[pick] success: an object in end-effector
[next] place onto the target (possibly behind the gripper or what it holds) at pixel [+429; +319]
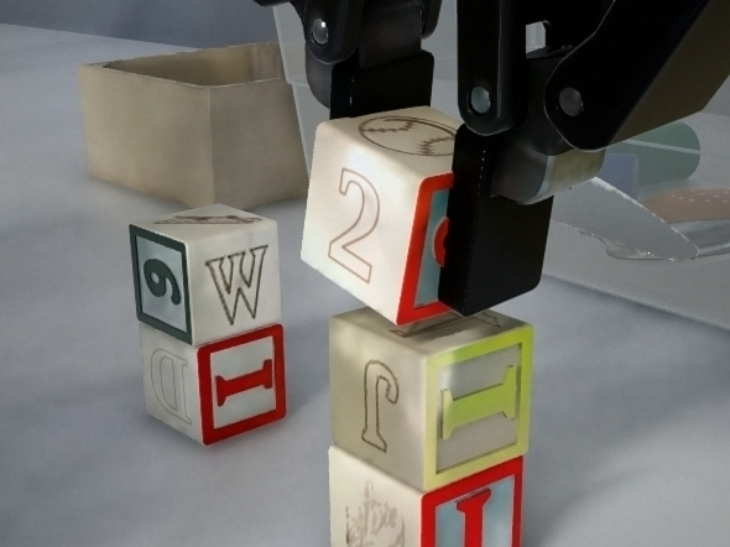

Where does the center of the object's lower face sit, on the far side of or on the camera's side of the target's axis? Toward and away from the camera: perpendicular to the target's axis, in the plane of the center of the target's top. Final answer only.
Camera's side

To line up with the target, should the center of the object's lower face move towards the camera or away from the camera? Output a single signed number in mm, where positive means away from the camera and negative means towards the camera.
2.0

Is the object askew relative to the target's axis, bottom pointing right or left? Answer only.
Left

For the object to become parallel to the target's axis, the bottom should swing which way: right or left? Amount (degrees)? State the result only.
Right, 9°

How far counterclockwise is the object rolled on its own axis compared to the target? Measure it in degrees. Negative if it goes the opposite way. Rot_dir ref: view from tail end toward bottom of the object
2

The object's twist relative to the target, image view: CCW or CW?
CCW

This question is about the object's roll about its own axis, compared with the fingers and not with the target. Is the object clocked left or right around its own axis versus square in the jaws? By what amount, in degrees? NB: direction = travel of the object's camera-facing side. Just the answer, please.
Left, 1°

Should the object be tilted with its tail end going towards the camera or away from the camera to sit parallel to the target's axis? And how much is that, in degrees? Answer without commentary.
Away, 9°

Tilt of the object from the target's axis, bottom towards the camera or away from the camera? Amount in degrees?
Away, 9°

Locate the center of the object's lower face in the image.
[401, 278]

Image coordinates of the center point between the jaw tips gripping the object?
[428, 260]

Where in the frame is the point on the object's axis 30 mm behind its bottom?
[425, 138]

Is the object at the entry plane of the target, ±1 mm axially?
No

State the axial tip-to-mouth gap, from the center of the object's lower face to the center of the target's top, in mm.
9.4 mm

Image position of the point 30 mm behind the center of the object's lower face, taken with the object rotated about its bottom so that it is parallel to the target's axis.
[401, 131]

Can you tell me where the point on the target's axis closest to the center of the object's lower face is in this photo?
[429, 275]

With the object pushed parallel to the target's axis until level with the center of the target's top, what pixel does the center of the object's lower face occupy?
[401, 322]
